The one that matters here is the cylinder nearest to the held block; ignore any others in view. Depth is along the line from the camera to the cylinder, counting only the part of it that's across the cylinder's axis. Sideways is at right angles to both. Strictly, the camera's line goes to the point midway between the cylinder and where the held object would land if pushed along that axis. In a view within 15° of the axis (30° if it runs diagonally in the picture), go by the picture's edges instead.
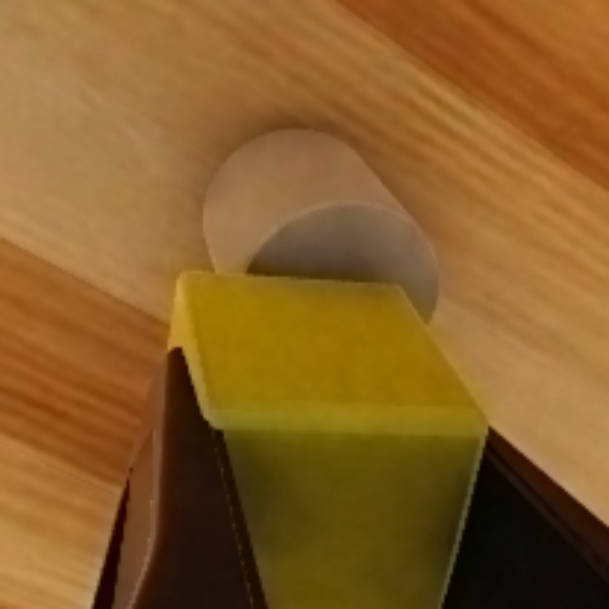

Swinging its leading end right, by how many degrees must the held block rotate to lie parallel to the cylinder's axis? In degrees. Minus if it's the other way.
-1

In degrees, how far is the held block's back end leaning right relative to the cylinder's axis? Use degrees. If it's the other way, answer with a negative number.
-1

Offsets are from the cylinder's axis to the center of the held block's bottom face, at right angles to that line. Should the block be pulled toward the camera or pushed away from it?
pulled

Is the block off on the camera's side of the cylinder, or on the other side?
the other side

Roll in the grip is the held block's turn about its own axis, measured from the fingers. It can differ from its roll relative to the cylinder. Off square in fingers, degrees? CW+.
-5°

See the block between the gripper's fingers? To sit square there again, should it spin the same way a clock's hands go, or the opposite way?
It should spin the same way as a clock's hands, by 5°.
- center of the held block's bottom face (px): x=273, y=374
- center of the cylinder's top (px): x=339, y=301
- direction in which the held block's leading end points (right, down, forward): [-0.16, -0.26, 0.95]
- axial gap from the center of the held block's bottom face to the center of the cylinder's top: 0.002 m
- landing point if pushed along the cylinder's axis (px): x=269, y=365
